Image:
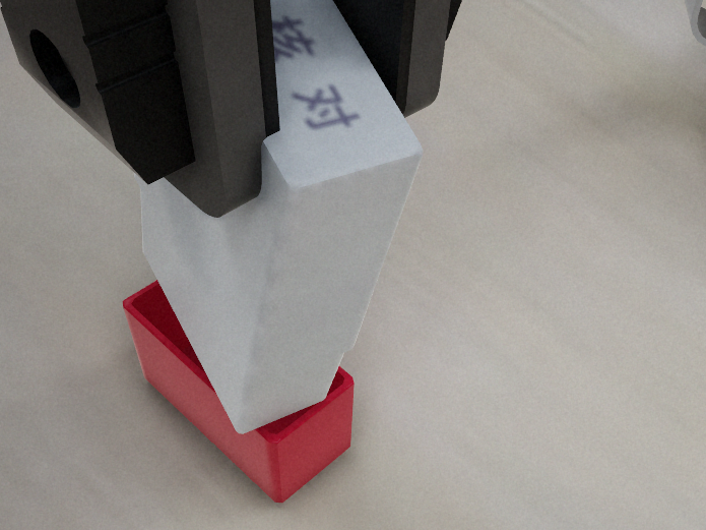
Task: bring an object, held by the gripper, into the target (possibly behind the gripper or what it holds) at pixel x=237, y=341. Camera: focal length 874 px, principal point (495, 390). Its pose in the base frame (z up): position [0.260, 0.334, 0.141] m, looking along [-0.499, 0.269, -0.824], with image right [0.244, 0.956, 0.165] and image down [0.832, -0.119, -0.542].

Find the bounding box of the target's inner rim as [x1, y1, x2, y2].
[127, 254, 349, 438]
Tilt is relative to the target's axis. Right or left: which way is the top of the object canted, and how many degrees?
Right, 7 degrees
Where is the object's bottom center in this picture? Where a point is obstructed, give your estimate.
(234, 323)
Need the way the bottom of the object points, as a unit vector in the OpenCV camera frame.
[-0.33, 0.39, 0.86]
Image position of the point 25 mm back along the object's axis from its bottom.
(247, 237)
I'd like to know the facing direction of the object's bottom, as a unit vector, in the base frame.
[-0.19, -0.13, -0.97]
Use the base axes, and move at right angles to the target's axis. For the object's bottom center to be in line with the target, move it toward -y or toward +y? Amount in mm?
0.1 mm +y
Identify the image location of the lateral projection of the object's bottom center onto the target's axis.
(235, 321)
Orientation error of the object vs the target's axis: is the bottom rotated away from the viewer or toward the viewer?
Away
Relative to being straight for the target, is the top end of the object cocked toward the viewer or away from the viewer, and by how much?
Toward the viewer, 11°
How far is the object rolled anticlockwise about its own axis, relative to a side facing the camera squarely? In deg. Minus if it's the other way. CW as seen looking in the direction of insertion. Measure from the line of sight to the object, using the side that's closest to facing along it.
33
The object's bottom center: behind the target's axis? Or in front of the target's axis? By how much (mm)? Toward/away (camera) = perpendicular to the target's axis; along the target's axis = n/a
0.3 mm in front
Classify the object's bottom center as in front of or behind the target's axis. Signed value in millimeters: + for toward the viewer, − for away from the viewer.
0.3
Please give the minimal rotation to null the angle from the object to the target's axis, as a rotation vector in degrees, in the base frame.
[7, -11, 0]
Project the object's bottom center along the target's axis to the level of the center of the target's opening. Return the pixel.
(237, 342)
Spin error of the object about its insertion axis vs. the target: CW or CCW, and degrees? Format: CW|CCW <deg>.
CW 15
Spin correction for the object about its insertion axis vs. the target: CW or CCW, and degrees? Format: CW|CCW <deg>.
CCW 15
